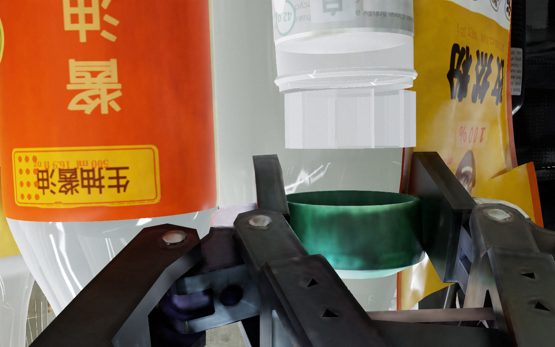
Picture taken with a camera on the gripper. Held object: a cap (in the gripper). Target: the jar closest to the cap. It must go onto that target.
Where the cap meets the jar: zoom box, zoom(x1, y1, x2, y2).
zoom(230, 70, 440, 280)
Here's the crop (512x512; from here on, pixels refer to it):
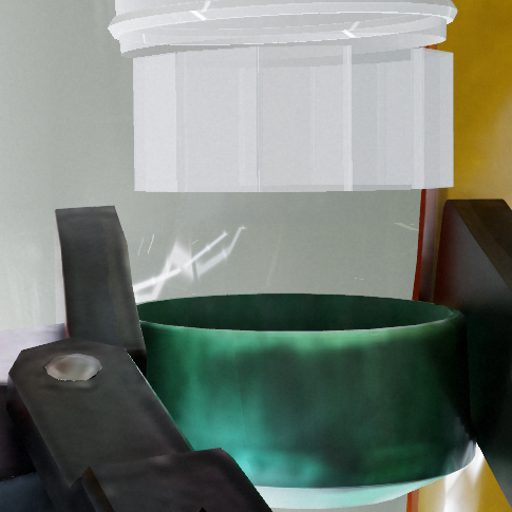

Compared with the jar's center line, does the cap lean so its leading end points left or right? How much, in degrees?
1° right

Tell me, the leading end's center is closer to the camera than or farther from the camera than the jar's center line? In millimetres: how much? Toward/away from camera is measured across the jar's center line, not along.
Can't tell exactly from this view: probably between 6 mm closer and 15 mm farther. A closer look or another angle would help.
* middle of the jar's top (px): (288, 189)
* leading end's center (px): (286, 310)
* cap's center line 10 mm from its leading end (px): (286, 396)
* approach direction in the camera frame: [-0.02, -1.00, -0.06]
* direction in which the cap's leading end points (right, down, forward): [-0.01, -1.00, -0.07]
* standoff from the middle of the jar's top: 14 mm
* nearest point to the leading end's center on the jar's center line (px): (290, 311)
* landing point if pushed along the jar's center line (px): (284, 189)
